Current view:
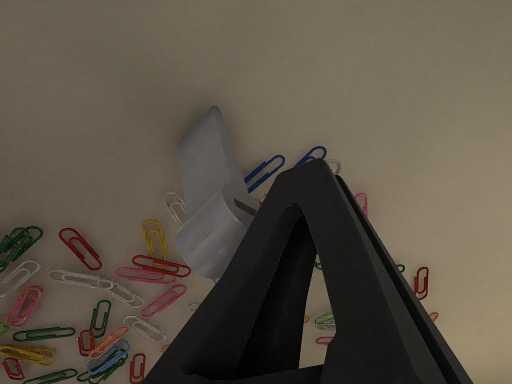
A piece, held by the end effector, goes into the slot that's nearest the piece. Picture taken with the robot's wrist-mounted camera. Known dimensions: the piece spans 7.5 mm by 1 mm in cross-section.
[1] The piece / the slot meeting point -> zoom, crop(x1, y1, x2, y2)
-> crop(210, 170, 310, 270)
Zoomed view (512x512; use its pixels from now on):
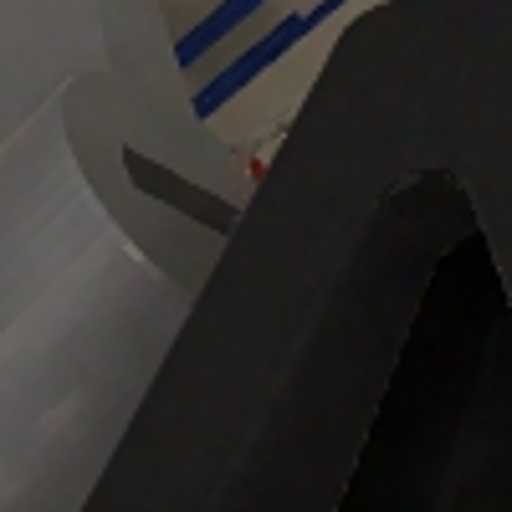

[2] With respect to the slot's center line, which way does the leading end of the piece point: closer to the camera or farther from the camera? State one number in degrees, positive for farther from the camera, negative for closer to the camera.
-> 0

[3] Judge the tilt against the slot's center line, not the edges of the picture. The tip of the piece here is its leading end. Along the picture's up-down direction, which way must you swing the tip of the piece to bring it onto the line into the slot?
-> Downward

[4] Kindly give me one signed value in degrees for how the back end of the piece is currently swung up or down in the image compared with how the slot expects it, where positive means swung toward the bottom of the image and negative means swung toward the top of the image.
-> +12°

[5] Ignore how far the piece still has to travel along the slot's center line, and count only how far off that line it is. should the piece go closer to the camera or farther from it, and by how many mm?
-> closer to the camera, 1.8 mm

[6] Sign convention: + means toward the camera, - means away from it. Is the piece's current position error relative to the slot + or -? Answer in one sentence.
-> The error is -.

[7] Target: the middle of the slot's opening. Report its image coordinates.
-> (189, 198)

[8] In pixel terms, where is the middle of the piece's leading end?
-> (243, 200)

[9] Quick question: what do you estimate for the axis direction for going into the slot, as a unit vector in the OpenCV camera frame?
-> [-0.67, 0.64, 0.38]

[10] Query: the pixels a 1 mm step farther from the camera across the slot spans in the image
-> 7.3

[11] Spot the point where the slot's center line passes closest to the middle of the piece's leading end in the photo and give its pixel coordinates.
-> (207, 180)

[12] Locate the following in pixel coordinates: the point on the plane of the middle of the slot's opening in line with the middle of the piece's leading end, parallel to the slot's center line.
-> (225, 217)
